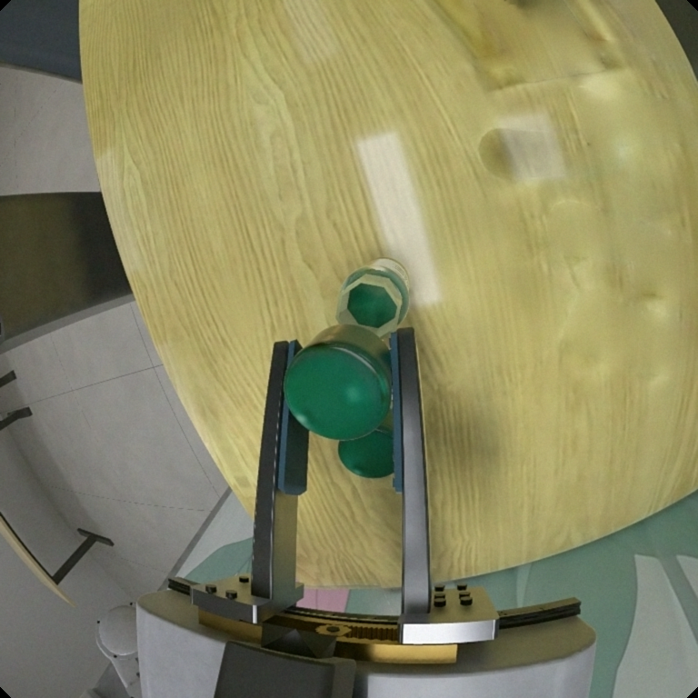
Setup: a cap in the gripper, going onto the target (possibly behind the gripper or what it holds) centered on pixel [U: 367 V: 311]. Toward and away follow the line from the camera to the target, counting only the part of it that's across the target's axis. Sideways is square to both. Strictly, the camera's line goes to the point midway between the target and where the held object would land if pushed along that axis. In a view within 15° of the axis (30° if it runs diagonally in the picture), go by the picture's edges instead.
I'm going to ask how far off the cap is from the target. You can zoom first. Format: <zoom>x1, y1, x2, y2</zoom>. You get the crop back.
<zoom>210, 230, 450, 470</zoom>
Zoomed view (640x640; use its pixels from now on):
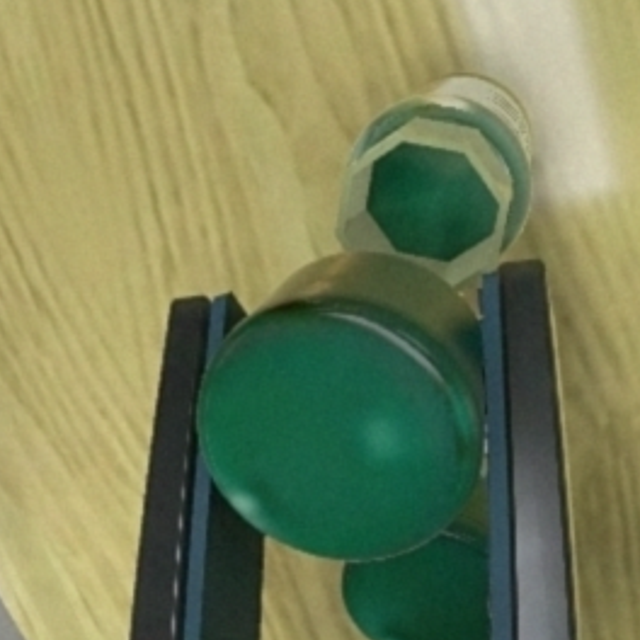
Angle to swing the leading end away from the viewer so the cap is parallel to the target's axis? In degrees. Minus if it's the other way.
0
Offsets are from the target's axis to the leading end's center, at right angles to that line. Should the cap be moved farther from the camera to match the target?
No
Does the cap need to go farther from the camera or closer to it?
Closer to the camera, by 16.0 mm.
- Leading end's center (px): (369, 368)
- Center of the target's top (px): (421, 218)
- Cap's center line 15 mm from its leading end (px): (347, 414)
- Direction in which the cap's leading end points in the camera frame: [0.18, -0.33, 0.93]
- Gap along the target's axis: 25.2 mm
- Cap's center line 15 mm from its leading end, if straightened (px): (347, 414)
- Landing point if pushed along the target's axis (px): (396, 310)
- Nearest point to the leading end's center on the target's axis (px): (397, 261)
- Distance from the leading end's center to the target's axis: 16.2 mm
